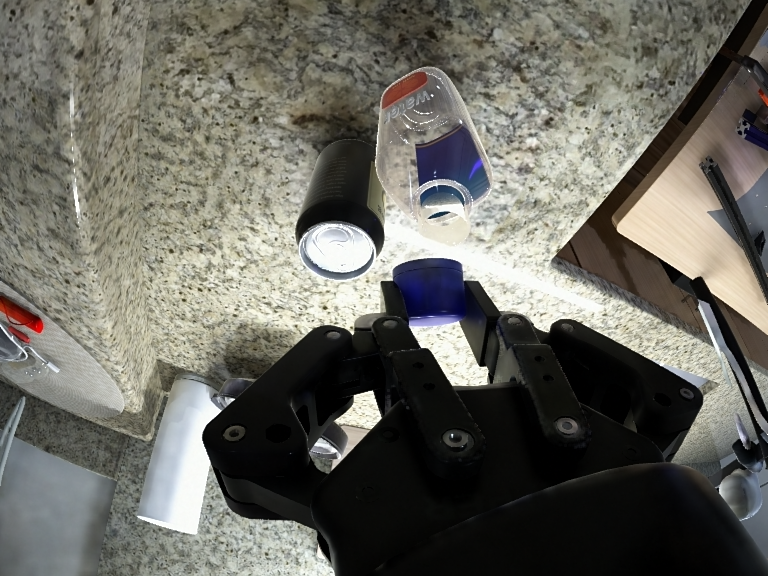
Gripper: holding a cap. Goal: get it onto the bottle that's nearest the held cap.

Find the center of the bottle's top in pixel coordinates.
(444, 229)
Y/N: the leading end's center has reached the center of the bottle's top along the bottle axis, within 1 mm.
No
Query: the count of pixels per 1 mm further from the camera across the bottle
1.6
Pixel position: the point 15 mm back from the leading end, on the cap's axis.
(429, 302)
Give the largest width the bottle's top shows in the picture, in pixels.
53
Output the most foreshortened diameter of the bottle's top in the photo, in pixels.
41
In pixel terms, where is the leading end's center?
(427, 268)
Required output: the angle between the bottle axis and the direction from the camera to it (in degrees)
39
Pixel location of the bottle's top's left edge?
(418, 232)
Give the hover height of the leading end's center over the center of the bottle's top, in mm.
25.6
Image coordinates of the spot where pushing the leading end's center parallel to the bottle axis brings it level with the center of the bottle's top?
(424, 231)
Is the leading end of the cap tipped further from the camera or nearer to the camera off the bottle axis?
Nearer
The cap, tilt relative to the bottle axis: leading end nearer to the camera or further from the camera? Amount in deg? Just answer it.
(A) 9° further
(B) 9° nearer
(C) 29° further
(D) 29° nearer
D
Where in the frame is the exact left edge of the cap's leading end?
(392, 272)
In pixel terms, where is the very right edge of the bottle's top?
(470, 226)
